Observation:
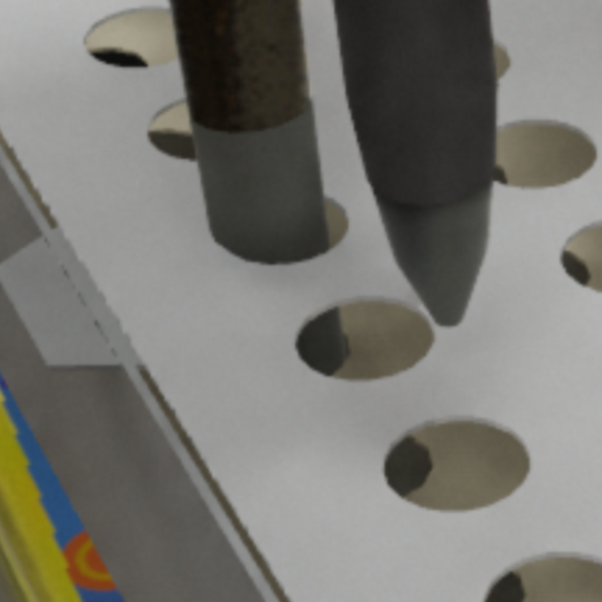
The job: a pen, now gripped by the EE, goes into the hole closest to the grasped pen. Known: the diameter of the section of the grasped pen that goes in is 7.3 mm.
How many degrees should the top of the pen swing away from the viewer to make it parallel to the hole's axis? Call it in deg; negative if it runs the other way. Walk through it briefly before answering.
Bottom at [448, 316]
20 mm back along its center line: [424, 108]
If it were straight, that would be at [436, 95]
The difference has a component of 12.0 px toward the viewer
At about 7.52 px/mm, that's 12.0 / 7.52 = 1.6 mm
Its top leans asin(1.6 / 20) = 5° that way, so its bottom points away from the viewer
Answer: 5
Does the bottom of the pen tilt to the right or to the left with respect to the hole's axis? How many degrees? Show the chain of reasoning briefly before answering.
Bottom at [448, 316]
20 mm back along its center line: [424, 108]
If it were straight, that would be at [436, 95]
The difference has a component of 13.3 px to the left
At about 14.06 px/mm, that's 13.3 / 14.06 = 0.9 mm
Its top leans asin(0.9 / 20) = 3° that way, so its bottom points to the right
Answer: Right, 3°
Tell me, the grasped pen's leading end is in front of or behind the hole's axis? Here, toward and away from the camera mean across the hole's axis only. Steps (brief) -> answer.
Bottom at [448, 316], hole at [456, 463]
Gap along the axis ≈ 16.9 mm
Pushed straight in, it lands at [457, 484]
Its miss has a component of 21.5 px toward the viewer
Scale that way ≈ 8.09 px/mm
Offset = 21.5 / 8.09 = 2.7 mm
Answer: In front
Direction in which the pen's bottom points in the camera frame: [0.02, 0.75, 0.66]
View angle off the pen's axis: 48°
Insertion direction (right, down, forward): [-0.02, 0.80, 0.59]
